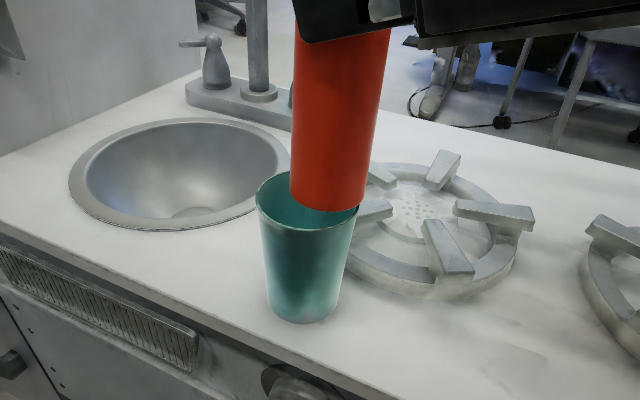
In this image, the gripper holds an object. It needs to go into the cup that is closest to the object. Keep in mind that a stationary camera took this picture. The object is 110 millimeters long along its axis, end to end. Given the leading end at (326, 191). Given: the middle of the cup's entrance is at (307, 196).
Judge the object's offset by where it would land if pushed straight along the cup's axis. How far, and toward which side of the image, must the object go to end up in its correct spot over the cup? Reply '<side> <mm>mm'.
left 8.4mm
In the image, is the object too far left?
No
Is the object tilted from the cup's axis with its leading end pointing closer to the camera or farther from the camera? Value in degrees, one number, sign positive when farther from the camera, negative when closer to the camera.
-4
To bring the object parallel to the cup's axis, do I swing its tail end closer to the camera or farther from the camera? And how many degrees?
4 degrees closer
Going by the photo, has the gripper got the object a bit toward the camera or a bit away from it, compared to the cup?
A bit away from the camera, 2.0 mm.
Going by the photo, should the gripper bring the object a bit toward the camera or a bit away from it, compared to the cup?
A bit toward the camera, 2.0 mm.
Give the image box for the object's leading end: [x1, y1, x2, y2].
[289, 173, 364, 212]
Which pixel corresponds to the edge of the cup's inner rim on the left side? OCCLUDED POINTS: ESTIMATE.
(258, 192)
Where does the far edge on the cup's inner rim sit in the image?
(310, 170)
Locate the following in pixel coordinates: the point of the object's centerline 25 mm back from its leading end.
(331, 141)
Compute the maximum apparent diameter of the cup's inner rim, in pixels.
99
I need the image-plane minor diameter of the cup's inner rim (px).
58
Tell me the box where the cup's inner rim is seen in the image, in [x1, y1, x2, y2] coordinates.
[258, 170, 357, 228]
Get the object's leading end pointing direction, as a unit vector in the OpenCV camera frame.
[-0.07, 0.84, 0.53]
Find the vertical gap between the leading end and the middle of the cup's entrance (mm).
2.0
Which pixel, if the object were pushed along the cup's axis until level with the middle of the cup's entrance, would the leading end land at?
(326, 195)
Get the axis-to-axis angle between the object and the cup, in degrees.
4
